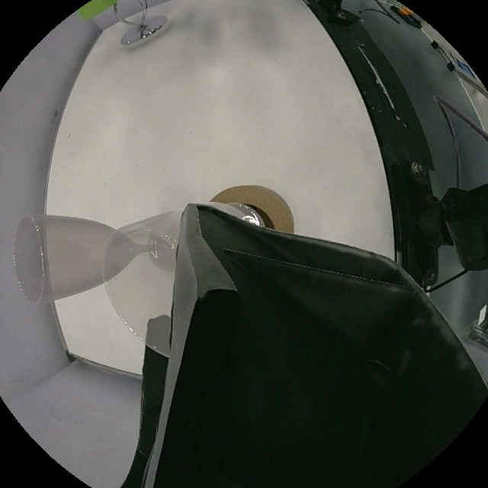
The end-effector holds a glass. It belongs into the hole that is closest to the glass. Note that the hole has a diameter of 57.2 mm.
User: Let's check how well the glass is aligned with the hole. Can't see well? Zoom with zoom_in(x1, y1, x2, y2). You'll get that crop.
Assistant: zoom_in(110, 140, 330, 360)
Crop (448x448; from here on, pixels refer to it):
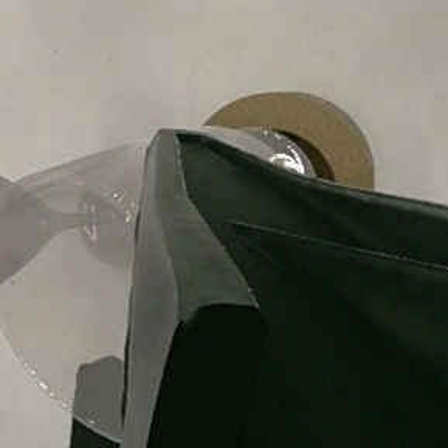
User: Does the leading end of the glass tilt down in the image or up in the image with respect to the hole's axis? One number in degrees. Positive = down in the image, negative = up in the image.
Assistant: -1
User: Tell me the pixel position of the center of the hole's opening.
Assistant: (272, 194)
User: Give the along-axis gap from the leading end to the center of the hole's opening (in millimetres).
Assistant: 3 mm
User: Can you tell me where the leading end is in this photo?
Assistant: (256, 190)
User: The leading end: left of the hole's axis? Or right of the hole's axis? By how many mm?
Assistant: Left, 7 mm
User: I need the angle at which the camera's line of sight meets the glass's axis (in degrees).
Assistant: 24°
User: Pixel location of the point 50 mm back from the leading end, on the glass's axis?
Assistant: (209, 229)
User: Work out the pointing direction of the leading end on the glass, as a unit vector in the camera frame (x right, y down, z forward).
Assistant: [0.27, -0.30, 0.91]
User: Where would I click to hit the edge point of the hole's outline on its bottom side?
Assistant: (272, 253)
